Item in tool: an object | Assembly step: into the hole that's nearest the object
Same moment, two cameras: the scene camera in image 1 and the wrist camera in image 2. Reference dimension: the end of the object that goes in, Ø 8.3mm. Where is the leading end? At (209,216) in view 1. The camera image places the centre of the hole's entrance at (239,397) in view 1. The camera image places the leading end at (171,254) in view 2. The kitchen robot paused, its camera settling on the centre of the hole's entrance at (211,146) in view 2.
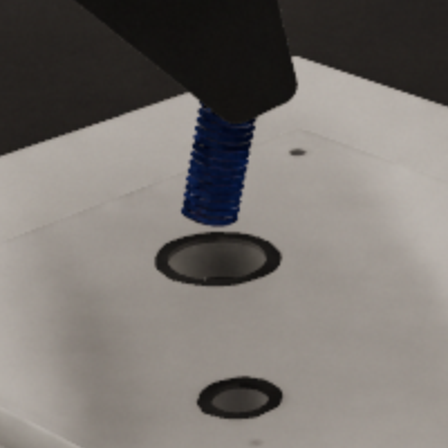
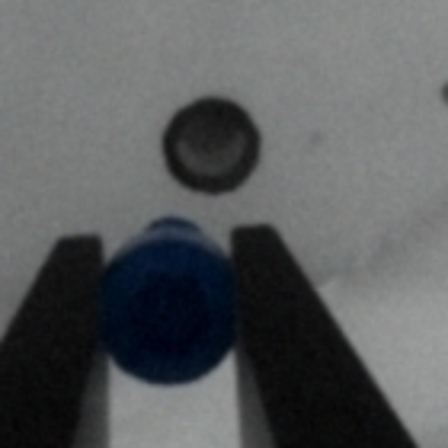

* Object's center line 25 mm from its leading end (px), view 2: (171,302)
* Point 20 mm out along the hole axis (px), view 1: (231,282)
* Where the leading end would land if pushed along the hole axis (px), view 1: (222,380)
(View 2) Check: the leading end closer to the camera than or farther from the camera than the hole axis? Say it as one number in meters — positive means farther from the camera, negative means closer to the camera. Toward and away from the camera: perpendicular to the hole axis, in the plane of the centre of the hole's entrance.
0.0014
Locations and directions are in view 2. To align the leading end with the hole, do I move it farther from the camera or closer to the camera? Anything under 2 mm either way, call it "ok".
ok
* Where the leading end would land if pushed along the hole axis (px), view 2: (166,162)
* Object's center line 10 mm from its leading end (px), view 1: (221,153)
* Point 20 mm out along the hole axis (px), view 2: (220,206)
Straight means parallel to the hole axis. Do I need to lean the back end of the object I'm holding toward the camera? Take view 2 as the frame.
No.
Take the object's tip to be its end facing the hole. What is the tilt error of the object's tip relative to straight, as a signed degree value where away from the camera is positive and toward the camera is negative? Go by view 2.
+14°
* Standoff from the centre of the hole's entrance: 0.0282 m
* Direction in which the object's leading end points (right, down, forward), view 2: [-0.06, 0.09, 0.99]
